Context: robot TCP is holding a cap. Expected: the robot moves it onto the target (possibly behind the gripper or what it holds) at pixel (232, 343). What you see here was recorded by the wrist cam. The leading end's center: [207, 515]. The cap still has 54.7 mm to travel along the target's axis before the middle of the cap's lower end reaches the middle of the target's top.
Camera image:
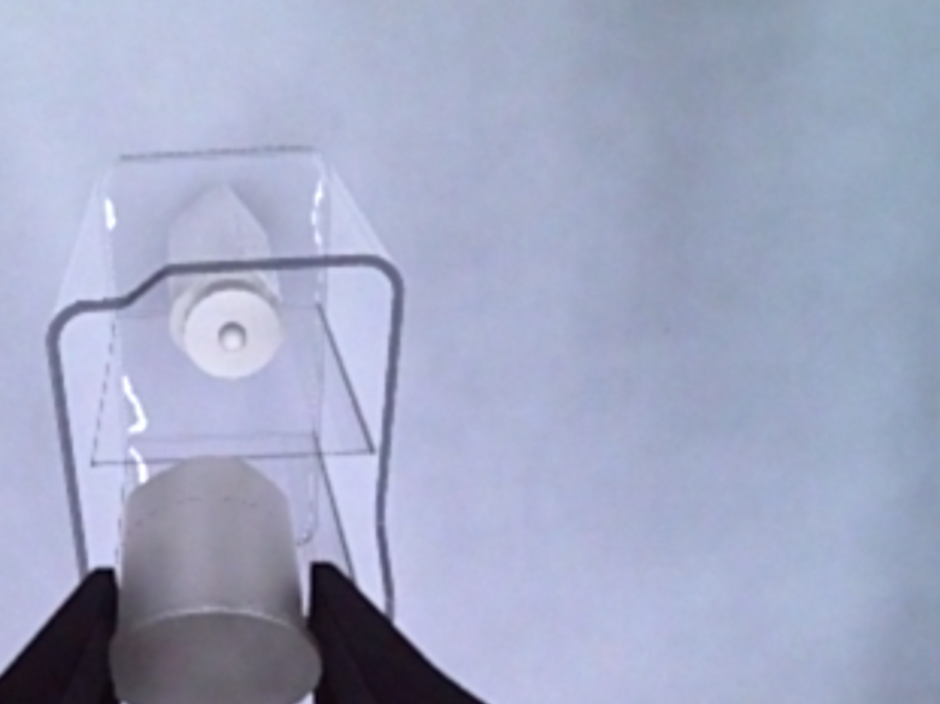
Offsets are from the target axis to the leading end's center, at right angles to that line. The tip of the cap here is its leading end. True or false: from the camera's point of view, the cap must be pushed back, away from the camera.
False

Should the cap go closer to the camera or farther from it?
Closer

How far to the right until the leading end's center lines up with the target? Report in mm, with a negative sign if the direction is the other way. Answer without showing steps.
+7

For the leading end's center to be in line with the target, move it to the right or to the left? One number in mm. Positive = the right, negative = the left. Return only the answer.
+7

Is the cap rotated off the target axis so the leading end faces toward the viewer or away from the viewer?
Toward

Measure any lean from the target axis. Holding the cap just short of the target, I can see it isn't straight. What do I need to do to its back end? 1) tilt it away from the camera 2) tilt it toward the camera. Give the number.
2
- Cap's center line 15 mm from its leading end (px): [210, 600]
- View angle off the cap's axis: 48.3 degrees
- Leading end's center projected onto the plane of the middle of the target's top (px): [200, 352]
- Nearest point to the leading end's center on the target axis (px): [252, 504]
